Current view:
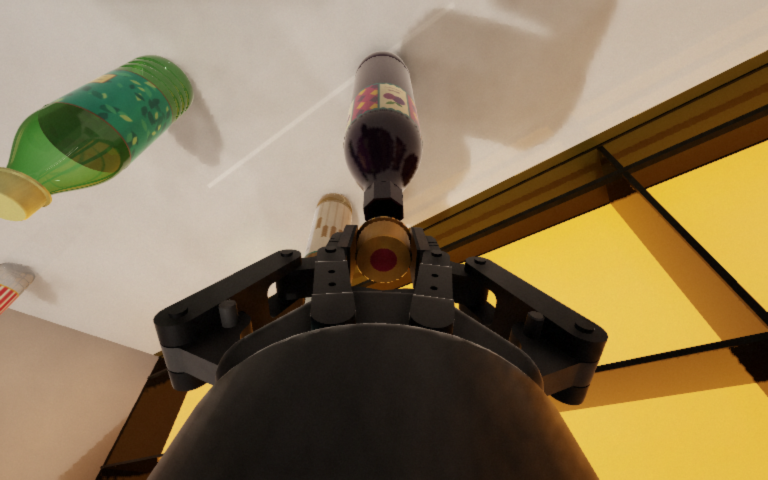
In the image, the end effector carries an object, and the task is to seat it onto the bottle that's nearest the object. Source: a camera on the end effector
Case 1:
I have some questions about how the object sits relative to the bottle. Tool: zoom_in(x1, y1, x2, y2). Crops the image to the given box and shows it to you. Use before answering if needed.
zoom_in(310, 170, 450, 310)
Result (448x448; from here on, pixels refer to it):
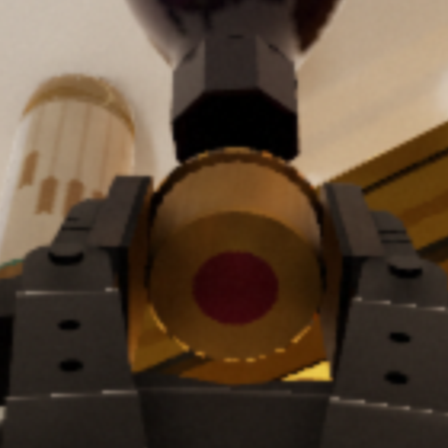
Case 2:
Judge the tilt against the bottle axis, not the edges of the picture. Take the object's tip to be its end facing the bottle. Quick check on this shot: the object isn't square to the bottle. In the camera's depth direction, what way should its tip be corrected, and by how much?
Toward the camera, 19.6°
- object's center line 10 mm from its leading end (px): (235,259)
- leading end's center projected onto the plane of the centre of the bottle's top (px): (235,154)
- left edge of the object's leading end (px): (144,232)
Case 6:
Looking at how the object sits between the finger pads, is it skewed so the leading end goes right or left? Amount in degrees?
0.9 degrees left
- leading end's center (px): (235,232)
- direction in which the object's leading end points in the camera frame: [0.00, -0.45, 0.89]
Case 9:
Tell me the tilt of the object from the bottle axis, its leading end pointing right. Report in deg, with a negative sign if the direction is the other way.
-0.2
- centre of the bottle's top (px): (236,139)
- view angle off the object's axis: 27.3 degrees
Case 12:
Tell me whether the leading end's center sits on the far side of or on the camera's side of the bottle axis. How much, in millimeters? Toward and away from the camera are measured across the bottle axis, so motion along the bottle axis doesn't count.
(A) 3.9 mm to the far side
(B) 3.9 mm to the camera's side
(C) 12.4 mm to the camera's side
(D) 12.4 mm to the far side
A
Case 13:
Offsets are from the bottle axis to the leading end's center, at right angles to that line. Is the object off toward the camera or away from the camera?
away from the camera
